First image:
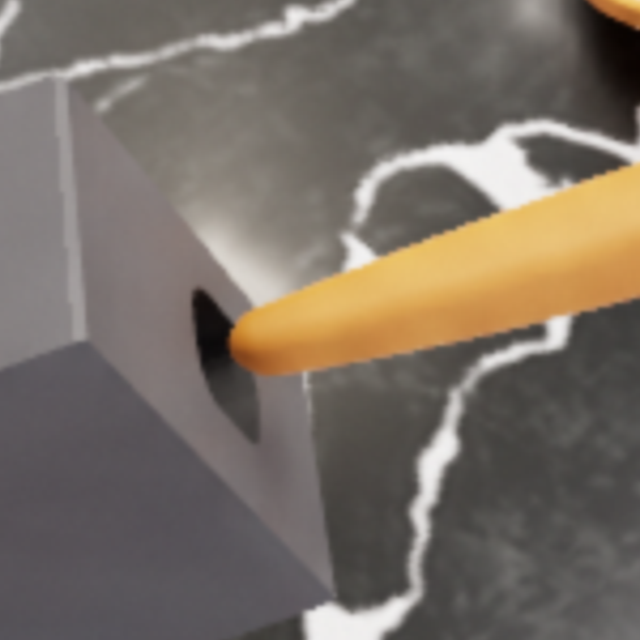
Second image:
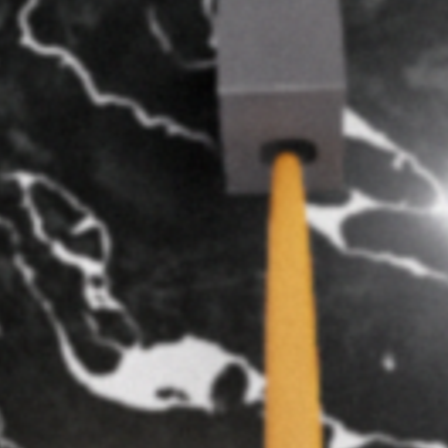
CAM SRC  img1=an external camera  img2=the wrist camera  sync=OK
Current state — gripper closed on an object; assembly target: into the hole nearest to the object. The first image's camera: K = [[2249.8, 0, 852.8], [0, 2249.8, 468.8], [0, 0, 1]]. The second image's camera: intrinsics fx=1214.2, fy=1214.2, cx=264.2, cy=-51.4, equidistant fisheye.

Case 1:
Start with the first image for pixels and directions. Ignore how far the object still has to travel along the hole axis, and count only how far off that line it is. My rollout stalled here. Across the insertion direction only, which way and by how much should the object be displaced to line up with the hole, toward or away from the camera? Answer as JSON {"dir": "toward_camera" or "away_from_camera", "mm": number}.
{"dir": "away_from_camera", "mm": 1.3}

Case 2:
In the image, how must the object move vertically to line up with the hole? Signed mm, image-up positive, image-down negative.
-0.8 mm

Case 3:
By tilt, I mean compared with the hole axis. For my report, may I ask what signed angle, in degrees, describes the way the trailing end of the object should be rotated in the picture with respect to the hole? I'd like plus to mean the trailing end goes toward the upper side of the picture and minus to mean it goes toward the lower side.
+3°

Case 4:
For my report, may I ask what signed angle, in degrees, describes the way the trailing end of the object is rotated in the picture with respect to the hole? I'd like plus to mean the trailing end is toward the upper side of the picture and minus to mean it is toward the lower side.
-3°

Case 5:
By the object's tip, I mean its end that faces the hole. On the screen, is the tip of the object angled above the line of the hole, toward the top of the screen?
Yes
